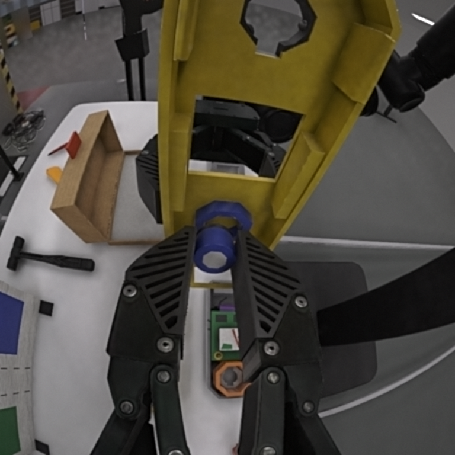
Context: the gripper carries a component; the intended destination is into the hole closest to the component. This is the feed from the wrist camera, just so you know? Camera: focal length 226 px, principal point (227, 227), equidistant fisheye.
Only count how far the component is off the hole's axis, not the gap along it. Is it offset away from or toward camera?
Toward
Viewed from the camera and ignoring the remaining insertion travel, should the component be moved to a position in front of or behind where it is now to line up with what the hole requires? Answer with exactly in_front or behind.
behind
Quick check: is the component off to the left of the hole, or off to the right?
It's off to the left.
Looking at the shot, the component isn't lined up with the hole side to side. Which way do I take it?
Right
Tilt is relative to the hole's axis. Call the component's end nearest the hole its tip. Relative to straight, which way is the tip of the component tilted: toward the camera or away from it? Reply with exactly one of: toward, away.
away
